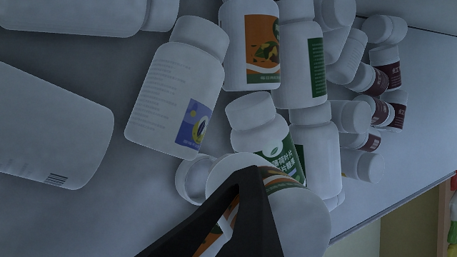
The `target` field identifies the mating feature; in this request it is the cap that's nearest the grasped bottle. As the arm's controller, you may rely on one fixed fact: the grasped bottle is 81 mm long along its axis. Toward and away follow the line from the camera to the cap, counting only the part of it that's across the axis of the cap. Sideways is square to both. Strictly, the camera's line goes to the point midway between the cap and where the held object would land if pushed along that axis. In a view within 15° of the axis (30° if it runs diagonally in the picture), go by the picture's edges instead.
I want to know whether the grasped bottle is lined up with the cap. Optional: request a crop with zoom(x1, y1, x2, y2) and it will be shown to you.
zoom(150, 17, 390, 257)
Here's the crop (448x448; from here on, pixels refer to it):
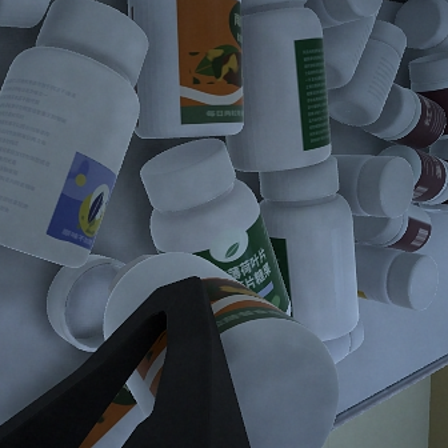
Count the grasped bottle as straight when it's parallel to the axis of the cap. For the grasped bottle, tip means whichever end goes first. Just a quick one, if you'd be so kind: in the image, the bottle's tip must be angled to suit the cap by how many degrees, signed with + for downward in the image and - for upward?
+13°
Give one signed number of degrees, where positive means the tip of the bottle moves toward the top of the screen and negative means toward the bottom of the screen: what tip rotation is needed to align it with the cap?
-13
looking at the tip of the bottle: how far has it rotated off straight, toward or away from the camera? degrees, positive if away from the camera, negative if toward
+11°
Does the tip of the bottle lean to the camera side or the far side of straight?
It leans to the far side, by 11°.
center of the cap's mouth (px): (103, 305)
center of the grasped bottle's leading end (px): (150, 297)
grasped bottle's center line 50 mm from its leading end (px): (208, 359)
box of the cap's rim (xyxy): [65, 263, 138, 347]
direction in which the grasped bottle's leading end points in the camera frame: [-0.33, -0.21, 0.92]
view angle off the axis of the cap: 34°
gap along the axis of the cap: 29 mm
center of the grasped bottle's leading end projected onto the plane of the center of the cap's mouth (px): (109, 281)
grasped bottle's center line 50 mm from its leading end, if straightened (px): (247, 334)
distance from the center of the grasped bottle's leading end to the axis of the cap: 10 mm
